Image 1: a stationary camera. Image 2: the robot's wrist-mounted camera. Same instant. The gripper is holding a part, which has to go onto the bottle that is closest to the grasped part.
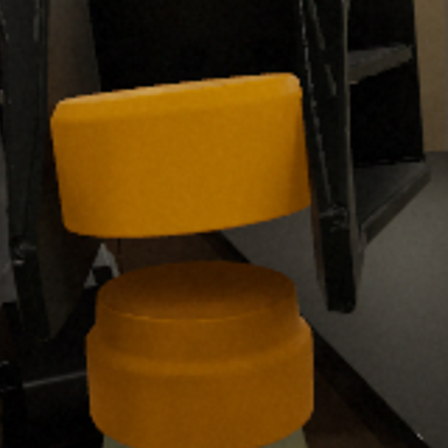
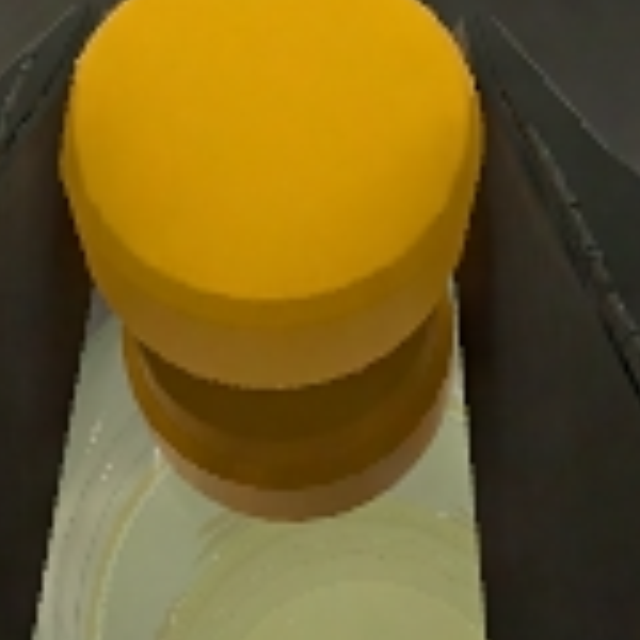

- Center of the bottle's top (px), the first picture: (195, 286)
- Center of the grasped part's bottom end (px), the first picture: (189, 210)
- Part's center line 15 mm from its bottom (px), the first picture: (176, 95)
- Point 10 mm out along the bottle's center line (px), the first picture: (191, 214)
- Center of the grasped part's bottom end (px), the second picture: (273, 198)
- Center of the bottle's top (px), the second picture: (282, 290)
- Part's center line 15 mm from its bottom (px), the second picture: (270, 117)
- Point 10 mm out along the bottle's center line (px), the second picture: (273, 241)
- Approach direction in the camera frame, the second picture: [0.07, 0.59, 0.81]
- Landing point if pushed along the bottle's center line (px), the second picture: (282, 256)
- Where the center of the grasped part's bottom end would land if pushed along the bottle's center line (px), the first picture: (194, 293)
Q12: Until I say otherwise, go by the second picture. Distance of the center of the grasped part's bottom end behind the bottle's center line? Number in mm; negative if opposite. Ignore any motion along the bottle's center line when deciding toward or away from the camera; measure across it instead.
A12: 3
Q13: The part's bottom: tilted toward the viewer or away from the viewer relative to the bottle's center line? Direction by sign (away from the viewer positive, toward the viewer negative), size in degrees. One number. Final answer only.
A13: 3
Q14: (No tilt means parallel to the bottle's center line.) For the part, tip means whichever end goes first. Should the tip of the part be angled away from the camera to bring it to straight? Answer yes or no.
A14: no
